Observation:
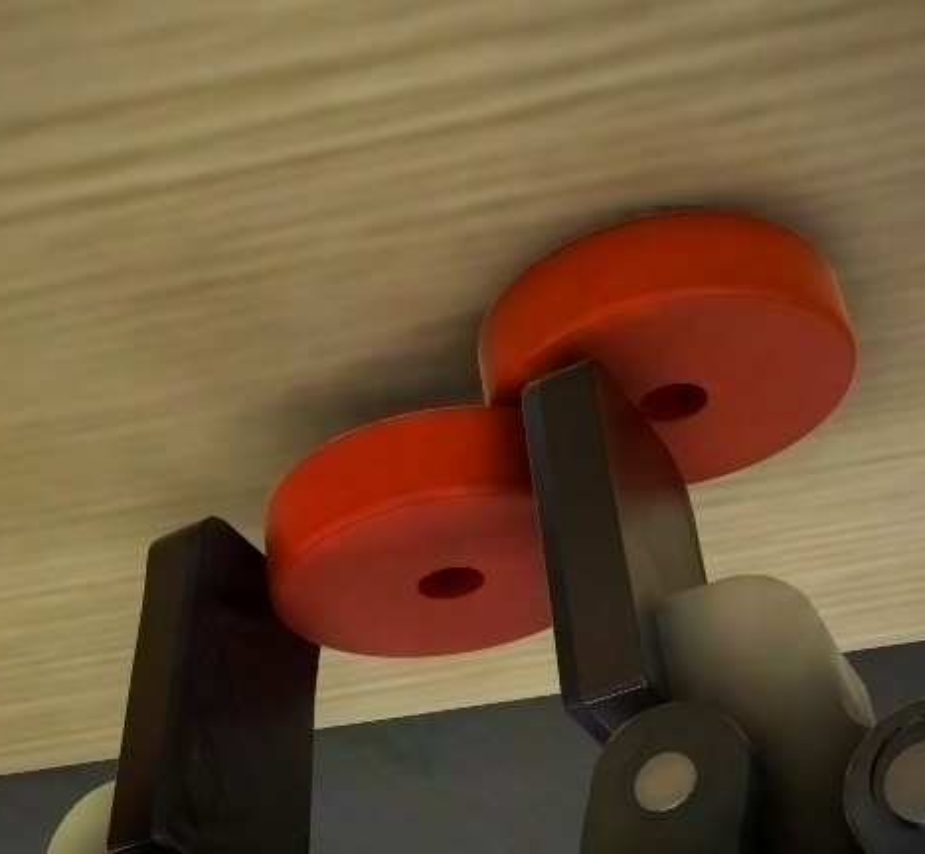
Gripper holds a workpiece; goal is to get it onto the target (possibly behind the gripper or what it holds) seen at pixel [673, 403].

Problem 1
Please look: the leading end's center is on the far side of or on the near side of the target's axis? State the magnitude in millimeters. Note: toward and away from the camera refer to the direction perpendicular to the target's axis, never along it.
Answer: 8.5 mm to the far side
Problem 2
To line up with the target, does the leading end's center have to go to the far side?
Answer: no
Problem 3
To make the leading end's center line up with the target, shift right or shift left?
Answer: right
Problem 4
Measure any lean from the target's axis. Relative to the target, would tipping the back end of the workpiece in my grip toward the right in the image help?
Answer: No
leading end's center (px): (437, 500)
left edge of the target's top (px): (489, 437)
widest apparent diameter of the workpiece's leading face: 351 px
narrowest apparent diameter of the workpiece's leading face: 174 px
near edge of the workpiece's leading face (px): (406, 408)
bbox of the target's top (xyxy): [489, 291, 861, 496]
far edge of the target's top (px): (677, 491)
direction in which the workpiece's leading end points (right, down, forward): [-0.11, -0.83, 0.54]
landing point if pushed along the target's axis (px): (435, 489)
